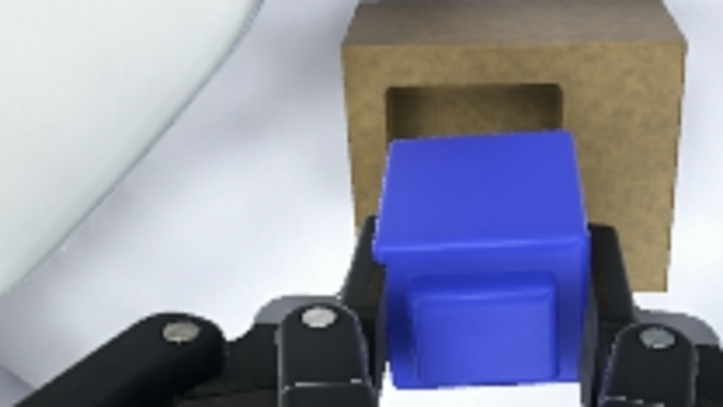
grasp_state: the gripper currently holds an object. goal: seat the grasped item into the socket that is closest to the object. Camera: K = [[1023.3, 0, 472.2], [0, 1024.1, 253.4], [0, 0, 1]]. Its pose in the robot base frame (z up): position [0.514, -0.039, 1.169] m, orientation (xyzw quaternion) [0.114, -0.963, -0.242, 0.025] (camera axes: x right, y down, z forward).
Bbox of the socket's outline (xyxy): [383, 83, 563, 229]
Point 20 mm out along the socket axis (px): (474, 199)
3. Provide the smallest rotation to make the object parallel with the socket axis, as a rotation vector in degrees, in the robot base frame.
[6, 1, 0]
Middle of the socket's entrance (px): (474, 158)
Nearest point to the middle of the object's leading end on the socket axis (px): (474, 182)
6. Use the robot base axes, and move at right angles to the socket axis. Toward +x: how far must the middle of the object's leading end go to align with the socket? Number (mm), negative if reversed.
3.2
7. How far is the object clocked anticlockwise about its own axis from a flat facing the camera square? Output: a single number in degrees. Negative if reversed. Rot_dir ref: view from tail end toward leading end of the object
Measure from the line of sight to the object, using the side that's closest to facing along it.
3.4
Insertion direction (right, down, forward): [0.01, -0.47, 0.88]
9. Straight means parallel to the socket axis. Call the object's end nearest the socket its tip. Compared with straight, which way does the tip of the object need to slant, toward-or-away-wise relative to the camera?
Away from the camera
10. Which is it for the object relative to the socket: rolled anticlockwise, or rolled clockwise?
Anticlockwise
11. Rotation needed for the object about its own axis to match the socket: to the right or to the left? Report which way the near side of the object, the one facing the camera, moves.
Right
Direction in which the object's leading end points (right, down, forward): [0.01, -0.56, 0.83]
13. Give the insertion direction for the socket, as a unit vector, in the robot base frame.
[0.00, 0.00, -1.00]
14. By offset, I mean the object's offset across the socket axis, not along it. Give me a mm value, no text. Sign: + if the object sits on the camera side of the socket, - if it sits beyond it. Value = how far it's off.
-4.4
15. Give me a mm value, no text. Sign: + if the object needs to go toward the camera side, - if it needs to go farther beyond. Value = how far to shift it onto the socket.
4.4
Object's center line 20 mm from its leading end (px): (485, 257)
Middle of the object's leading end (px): (485, 202)
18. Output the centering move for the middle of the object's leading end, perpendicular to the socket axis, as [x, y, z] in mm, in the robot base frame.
[3.2, -3.8, 0.0]
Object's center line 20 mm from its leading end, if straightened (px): (485, 248)
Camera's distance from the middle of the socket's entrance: 21.7 cm
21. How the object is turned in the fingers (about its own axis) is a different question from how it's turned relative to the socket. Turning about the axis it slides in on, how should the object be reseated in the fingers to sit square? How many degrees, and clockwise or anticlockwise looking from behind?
6.6 degrees clockwise
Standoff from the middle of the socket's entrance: 11.9 mm
